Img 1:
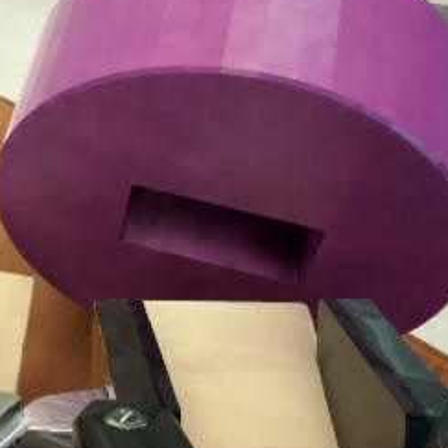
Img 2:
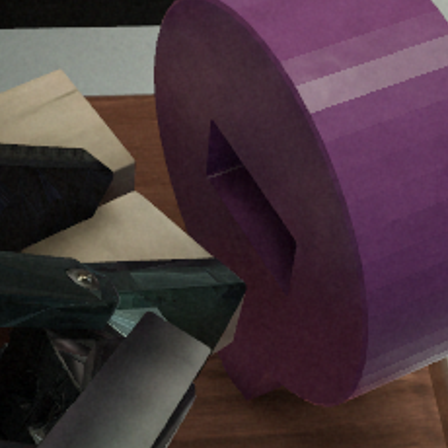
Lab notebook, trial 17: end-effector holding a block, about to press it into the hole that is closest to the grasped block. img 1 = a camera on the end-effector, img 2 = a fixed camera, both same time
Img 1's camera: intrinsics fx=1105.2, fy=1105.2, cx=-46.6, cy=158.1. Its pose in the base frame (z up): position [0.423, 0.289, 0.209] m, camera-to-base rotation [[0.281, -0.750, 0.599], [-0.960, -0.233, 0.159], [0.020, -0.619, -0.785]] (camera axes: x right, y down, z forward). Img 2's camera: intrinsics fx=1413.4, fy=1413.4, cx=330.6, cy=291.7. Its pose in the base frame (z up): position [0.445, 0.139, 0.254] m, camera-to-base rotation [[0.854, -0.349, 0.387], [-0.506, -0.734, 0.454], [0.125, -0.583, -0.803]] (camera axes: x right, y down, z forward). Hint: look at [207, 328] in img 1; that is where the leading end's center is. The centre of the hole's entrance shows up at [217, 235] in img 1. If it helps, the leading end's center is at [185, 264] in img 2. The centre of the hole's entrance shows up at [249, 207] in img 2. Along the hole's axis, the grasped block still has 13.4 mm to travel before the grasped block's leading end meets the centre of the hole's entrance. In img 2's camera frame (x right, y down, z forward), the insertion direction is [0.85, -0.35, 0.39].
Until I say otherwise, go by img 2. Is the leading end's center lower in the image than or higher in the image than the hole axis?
lower
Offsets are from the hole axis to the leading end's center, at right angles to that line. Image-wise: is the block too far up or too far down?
Too far down
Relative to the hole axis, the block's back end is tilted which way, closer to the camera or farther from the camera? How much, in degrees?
closer, 16.7°
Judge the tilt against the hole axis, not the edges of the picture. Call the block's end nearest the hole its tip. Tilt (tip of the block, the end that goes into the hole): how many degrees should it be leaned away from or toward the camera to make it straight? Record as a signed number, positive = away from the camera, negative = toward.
-16.7°
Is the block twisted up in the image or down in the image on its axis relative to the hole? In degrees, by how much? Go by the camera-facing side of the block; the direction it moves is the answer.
up, 3.9°
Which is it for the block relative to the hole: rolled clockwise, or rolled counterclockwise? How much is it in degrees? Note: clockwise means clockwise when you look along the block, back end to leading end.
counterclockwise, 3.9°
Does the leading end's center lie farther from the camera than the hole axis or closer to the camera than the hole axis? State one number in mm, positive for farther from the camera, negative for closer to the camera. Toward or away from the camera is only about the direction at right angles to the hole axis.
5
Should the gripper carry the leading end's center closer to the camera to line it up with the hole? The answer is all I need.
yes
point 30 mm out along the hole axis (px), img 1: [190, 394]
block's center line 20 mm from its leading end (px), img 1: [226, 431]
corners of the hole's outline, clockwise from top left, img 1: [132, 183], [327, 231], [299, 285], [118, 240]
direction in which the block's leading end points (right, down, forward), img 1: [0.03, -0.66, 0.75]
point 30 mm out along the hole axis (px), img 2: [96, 264]
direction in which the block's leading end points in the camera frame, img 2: [0.67, -0.41, 0.62]
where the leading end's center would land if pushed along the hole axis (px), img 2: [250, 239]
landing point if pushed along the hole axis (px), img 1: [219, 263]
